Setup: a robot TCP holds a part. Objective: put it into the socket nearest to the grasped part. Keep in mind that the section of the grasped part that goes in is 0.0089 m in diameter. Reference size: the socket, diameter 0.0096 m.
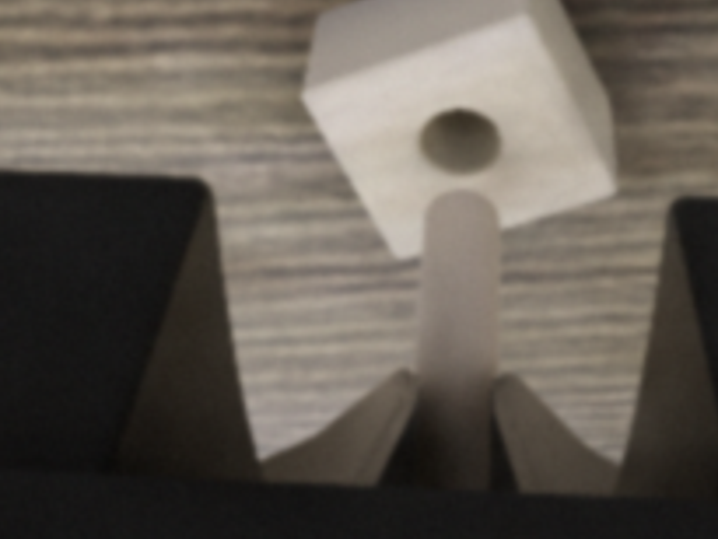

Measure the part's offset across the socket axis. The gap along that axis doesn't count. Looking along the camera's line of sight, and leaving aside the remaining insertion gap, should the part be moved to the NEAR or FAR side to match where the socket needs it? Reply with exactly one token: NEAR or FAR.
NEAR
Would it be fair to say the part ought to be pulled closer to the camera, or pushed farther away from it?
pulled
